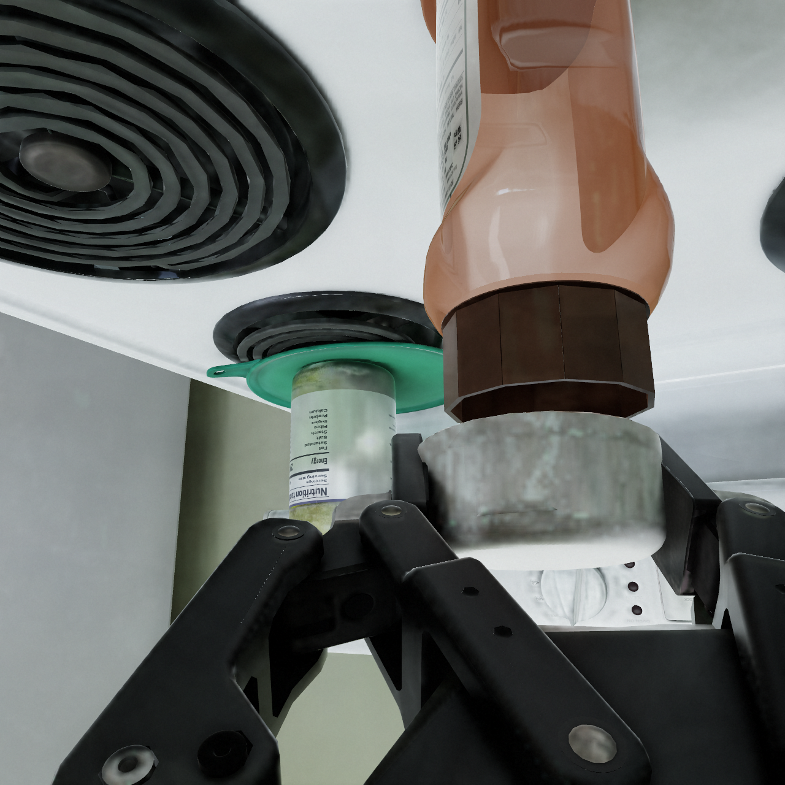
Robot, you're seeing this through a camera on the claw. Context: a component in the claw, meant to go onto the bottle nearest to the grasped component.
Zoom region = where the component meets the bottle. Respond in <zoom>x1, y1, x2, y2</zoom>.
<zoom>300, 290, 720, 710</zoom>
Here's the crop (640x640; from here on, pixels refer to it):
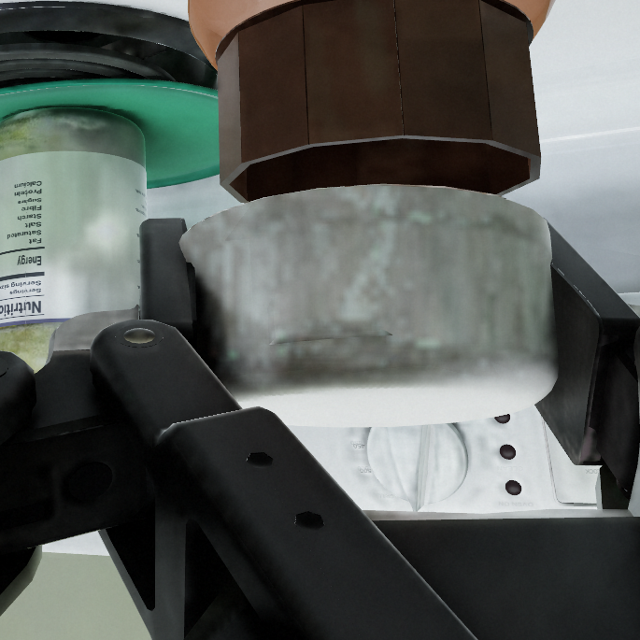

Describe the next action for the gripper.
Swing the component's rear end 5.8° further from the camera, pivoting on its leading end. Move the component 3.6 mm to the right. Then slide it straight on.
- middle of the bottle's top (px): (378, 182)
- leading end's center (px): (357, 245)
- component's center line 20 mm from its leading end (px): (366, 379)
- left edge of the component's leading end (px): (179, 254)
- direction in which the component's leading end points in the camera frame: [0.01, -0.93, 0.37]
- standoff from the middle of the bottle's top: 9.5 mm
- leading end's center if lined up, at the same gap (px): (381, 244)
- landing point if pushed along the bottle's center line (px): (353, 183)
